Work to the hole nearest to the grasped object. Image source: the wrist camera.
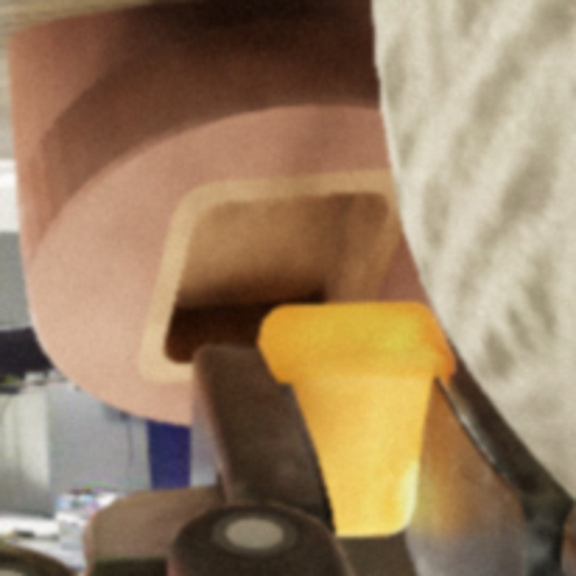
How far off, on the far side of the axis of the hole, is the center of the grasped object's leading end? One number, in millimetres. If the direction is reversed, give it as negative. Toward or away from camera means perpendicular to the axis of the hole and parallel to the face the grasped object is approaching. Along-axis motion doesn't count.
7
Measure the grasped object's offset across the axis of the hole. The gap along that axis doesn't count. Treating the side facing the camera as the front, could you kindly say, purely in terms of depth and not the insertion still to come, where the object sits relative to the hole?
Behind it
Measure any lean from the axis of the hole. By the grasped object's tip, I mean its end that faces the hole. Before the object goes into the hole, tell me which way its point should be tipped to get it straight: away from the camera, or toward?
Toward
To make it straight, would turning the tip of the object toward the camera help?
Yes
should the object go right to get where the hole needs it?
no
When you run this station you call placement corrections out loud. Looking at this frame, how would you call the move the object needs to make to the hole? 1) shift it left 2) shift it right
1
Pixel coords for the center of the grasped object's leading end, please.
[330, 383]
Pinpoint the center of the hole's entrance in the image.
[272, 281]
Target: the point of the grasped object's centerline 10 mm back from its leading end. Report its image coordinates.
[347, 448]
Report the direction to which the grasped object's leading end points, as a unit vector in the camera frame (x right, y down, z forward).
[-0.04, -0.48, 0.88]
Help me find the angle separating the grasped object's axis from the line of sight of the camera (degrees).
38°
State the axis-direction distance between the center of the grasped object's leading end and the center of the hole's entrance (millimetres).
8 mm
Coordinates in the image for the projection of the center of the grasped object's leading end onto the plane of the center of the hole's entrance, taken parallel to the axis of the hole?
[312, 319]
